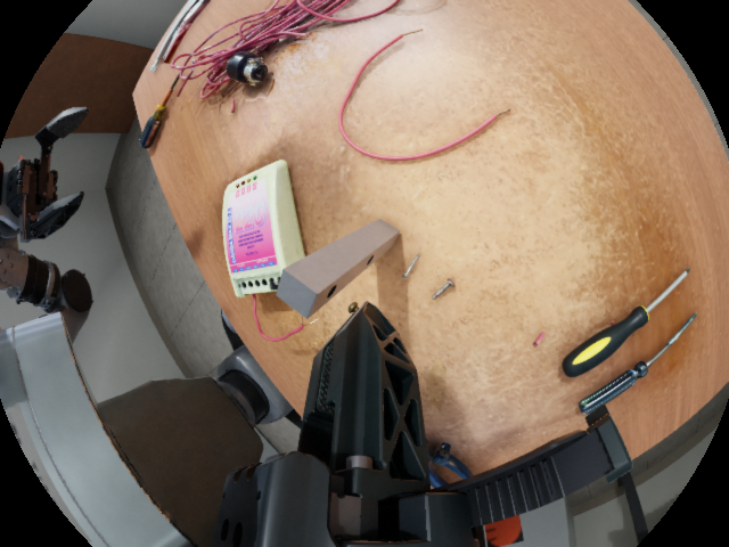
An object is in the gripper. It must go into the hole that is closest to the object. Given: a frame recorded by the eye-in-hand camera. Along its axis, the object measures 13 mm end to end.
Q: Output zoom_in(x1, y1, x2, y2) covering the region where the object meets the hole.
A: zoom_in(290, 230, 410, 350)
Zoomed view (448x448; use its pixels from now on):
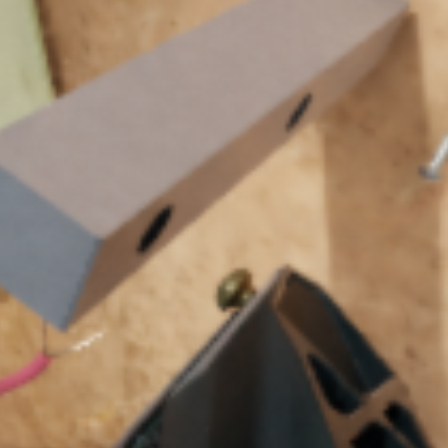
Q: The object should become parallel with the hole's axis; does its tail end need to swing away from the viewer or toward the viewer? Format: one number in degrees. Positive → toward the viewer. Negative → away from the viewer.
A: -2
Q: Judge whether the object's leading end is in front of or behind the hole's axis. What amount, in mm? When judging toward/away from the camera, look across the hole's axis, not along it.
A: Can't tell exactly from this view: somewhere between 11.0 mm in front and 1.0 mm in front. I'd look again from closer, or from another side.
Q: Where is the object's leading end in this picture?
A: (223,281)
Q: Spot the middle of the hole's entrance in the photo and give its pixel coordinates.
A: (155,229)
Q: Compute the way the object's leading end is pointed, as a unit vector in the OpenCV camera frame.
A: [-0.80, -0.56, 0.20]
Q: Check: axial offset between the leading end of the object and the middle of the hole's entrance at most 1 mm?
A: no
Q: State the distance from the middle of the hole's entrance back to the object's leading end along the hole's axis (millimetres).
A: 11.7
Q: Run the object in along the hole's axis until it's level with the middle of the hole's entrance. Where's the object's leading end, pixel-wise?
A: (143,226)
